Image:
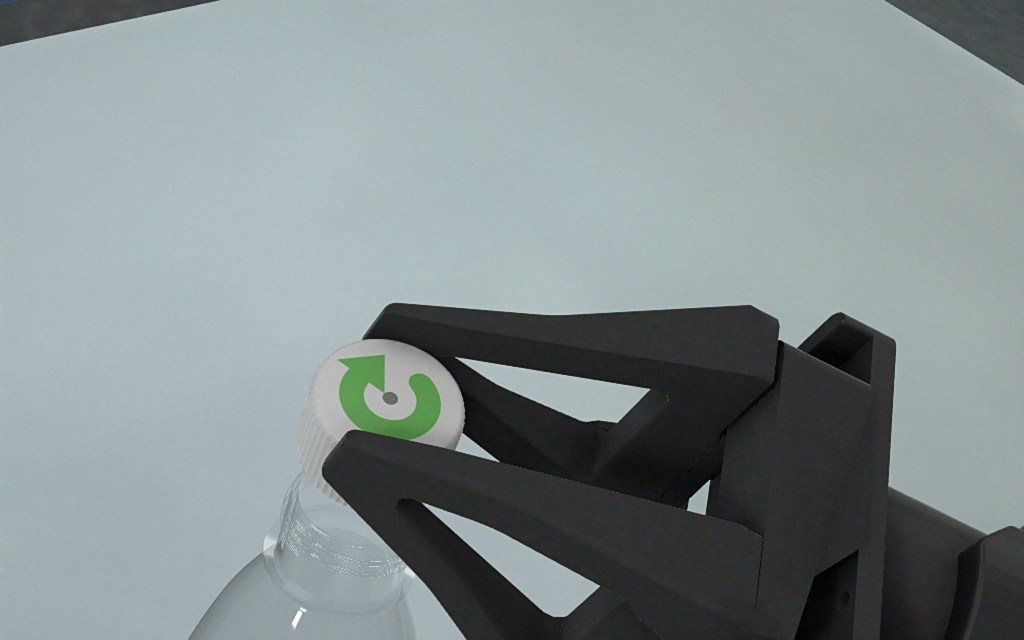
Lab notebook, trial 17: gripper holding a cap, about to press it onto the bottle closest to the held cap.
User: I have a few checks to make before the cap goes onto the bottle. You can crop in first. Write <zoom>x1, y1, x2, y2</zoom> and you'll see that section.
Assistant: <zoom>250, 330, 510, 590</zoom>
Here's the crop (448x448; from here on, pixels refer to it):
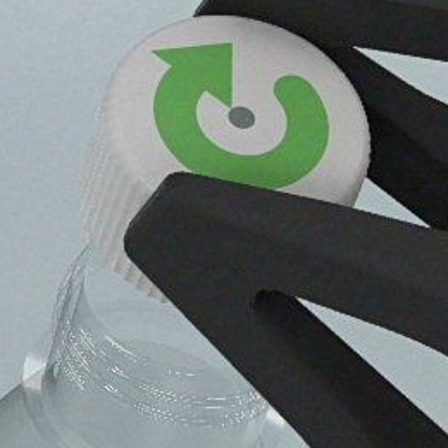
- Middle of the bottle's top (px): x=185, y=296
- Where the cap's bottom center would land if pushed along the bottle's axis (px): x=183, y=291
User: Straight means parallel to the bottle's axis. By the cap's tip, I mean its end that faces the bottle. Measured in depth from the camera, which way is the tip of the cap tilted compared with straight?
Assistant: Away from the camera
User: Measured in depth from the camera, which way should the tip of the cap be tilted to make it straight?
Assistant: Toward the camera
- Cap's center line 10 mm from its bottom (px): x=228, y=153
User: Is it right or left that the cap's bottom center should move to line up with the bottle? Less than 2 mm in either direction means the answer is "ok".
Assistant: ok
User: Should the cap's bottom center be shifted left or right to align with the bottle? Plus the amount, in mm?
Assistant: 0.4 mm right
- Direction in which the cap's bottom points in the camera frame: [-0.26, 0.62, 0.74]
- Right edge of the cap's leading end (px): x=338, y=244
